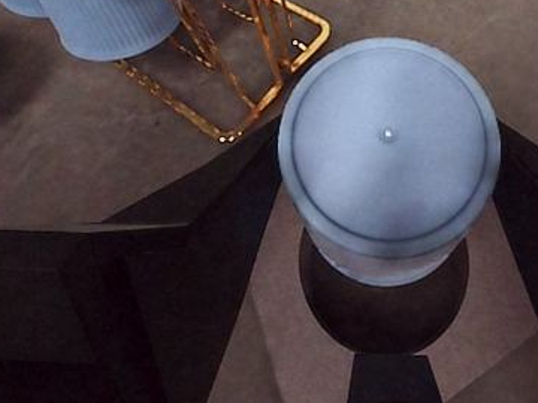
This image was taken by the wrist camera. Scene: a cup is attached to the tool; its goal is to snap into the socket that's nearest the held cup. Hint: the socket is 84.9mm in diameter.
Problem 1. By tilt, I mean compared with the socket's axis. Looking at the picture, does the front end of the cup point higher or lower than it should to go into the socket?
higher

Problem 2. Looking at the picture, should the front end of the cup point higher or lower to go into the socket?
lower

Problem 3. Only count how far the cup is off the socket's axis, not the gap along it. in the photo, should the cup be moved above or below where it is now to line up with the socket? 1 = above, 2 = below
2

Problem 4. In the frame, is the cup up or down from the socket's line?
It's up from the line in the frame.
